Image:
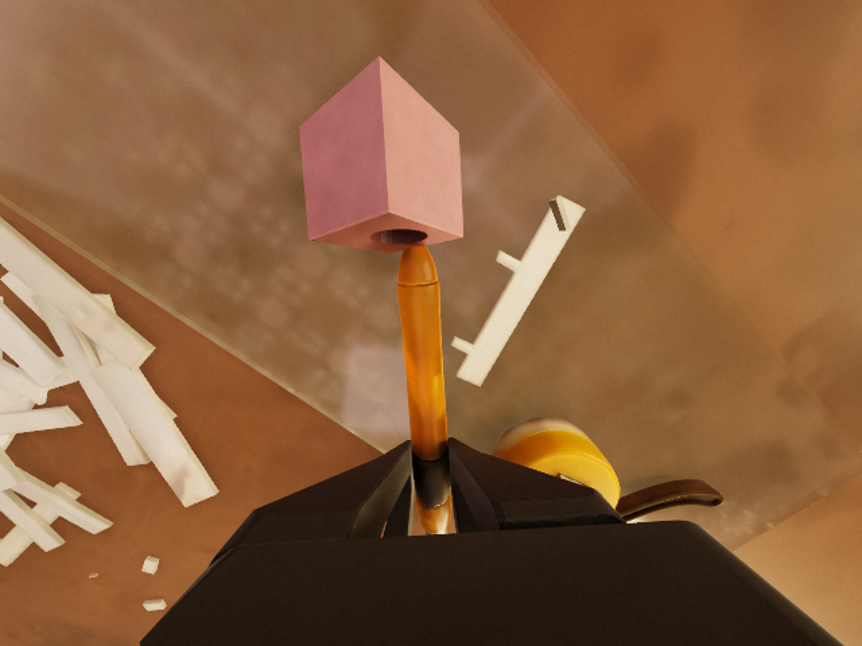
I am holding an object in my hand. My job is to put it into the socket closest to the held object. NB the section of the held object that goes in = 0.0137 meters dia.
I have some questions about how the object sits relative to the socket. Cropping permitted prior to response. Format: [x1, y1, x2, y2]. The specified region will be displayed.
[300, 180, 510, 390]
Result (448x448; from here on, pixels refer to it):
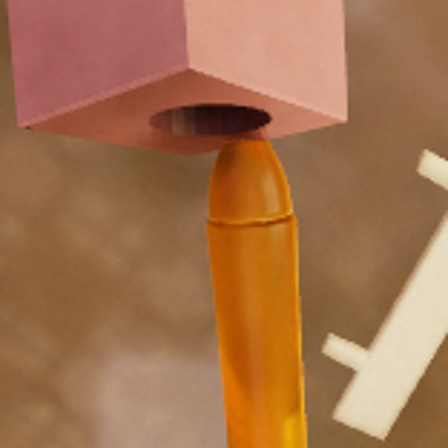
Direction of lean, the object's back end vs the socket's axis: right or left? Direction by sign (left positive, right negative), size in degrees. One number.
-1.4
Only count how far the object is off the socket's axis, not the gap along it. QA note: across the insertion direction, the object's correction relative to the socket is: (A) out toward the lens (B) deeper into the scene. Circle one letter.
A
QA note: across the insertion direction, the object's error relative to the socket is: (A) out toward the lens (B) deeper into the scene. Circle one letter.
B
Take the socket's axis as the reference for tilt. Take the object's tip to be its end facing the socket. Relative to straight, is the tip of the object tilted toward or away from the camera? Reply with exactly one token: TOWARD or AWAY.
TOWARD
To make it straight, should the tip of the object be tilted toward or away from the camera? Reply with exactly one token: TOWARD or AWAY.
AWAY
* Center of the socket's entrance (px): [210, 121]
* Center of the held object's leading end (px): [244, 140]
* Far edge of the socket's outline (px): [213, 135]
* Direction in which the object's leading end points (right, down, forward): [-0.06, -0.95, -0.32]
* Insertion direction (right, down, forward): [-0.05, -1.00, -0.07]
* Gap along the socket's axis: 0.15 cm
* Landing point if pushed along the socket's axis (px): [244, 129]
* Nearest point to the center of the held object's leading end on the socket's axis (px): [211, 133]
